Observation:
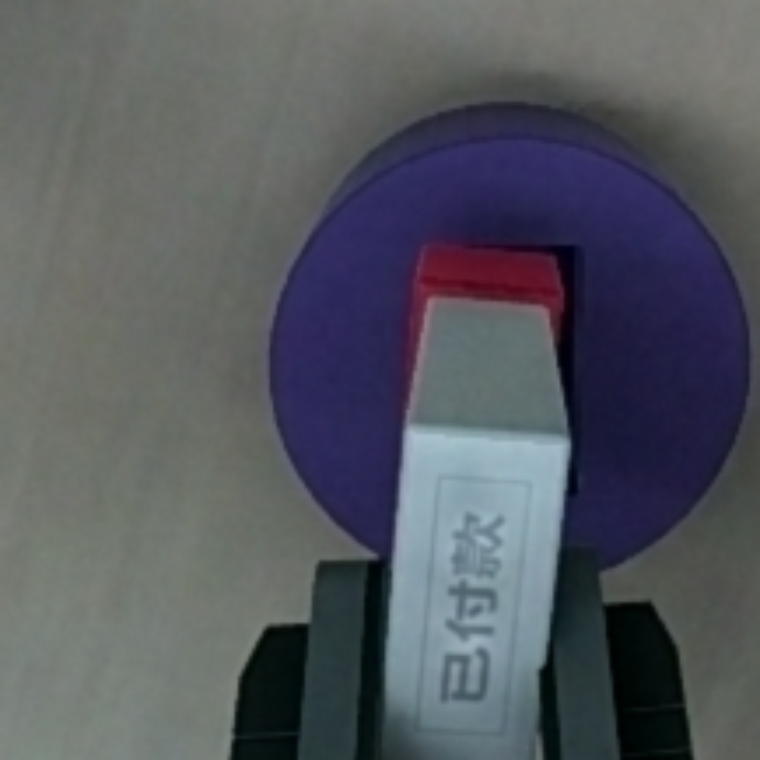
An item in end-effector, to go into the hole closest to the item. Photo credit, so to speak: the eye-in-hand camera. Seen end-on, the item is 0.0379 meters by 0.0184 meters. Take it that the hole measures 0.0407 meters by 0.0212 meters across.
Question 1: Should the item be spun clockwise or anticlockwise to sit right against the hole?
anticlockwise

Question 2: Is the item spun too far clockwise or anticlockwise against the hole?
clockwise

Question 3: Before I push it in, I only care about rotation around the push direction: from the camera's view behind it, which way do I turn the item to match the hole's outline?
Counterclockwise

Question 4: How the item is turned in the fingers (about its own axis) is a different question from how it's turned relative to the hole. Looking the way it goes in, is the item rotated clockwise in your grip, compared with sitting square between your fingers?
Yes

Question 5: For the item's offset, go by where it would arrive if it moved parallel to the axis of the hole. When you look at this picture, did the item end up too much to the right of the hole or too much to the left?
left

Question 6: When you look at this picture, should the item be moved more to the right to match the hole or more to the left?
right

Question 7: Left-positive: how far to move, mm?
-5 mm

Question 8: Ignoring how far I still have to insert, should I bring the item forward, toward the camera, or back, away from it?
I should bring it back.

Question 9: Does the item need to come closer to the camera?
No.
